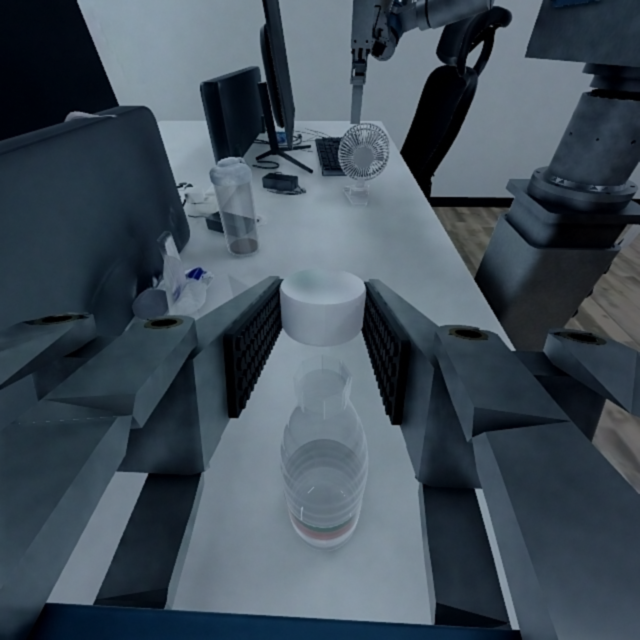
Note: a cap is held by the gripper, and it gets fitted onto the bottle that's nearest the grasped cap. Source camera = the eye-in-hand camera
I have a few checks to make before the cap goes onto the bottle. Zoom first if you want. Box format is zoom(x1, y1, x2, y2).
zoom(240, 260, 430, 450)
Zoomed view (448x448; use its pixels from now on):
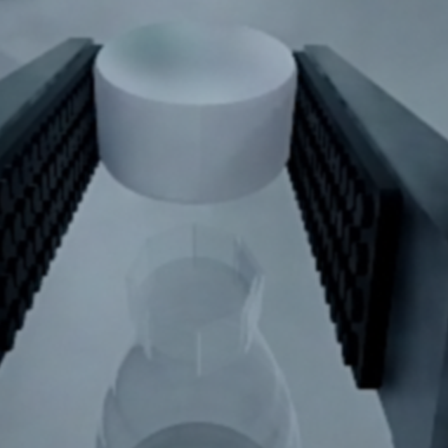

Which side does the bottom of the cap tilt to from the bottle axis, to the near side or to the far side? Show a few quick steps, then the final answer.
Bottom at (193, 153)
10 mm back along its center line: (194, 103)
If it were straight, that would be at (193, 109)
The difference has a component of 7.3 px to the far side
At about 3.79 px/mm, that's 7.3 / 3.79 = 1.9 mm
Its tail end leans asin(1.9 / 10) = 11° that way, so its bottom points to the near side
=> Near side

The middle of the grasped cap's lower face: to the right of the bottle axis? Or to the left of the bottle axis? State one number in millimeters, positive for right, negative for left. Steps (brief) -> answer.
Bottom at (193, 153), bottle at (194, 274)
Gap along the axis ≈ 30.5 mm
Pushed straight on, it lands at (193, 262)
Its miss has a component of 0.8 px left
Scale that way ≈ 4.94 px/mm
Offset = 0.8 / 4.94 = 0.2 mm
=> -0.2

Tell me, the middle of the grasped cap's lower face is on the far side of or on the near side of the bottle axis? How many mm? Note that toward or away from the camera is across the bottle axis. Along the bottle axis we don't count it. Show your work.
Bottom at (193, 153), bottle at (194, 274)
Gap along the axis ≈ 30.5 mm
Pushed straight on, it lands at (193, 262)
Its miss has a component of 11.8 px to the far side
Scale that way ≈ 3.95 px/mm
Offset = 11.8 / 3.95 = 3.0 mm
=> 3.0 mm to the far side

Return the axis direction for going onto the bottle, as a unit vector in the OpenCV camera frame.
[0.00, 0.74, 0.67]

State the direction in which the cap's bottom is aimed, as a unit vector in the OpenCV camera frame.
[-0.02, 0.86, 0.52]

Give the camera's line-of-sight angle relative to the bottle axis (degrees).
37

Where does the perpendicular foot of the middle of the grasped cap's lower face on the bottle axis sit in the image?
(194, 165)
